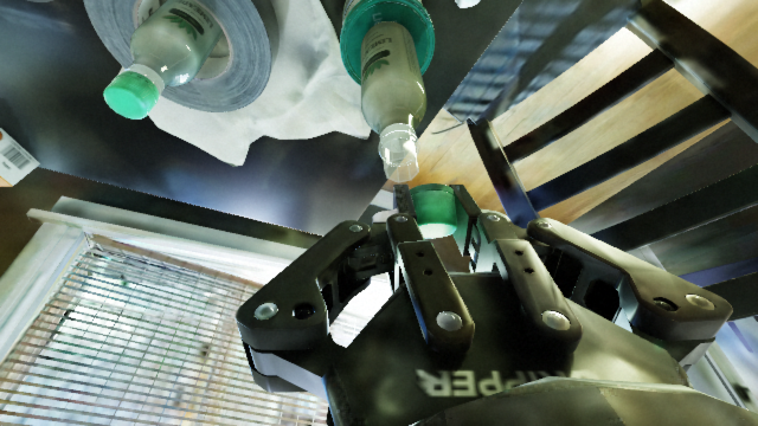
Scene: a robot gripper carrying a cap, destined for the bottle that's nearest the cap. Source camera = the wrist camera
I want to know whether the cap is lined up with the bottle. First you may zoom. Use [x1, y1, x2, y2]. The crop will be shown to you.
[330, 100, 490, 260]
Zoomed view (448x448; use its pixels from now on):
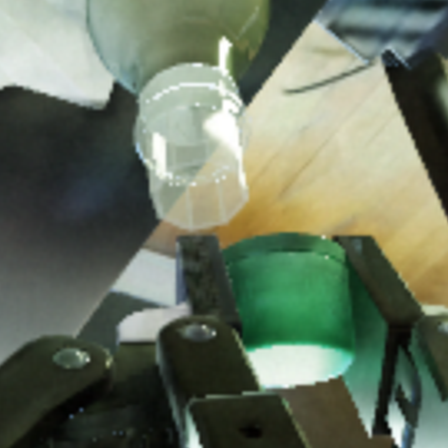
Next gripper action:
Swing the cap's back end 4° right and 15° to the near side, pivoting on its leading end. Move the cap 13 mm left. Then push it straight on.
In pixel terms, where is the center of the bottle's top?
(200, 195)
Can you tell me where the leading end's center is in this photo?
(277, 263)
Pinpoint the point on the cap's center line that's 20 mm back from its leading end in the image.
(285, 363)
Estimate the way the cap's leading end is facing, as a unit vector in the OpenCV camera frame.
[-0.01, -0.92, 0.39]
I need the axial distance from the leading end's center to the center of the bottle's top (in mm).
23 mm
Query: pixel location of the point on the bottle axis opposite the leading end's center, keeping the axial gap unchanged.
(209, 277)
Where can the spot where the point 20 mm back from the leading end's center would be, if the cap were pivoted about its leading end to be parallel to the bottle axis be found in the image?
(293, 348)
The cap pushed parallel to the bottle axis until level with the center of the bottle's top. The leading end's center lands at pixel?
(262, 181)
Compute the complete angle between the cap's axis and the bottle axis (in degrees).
16°
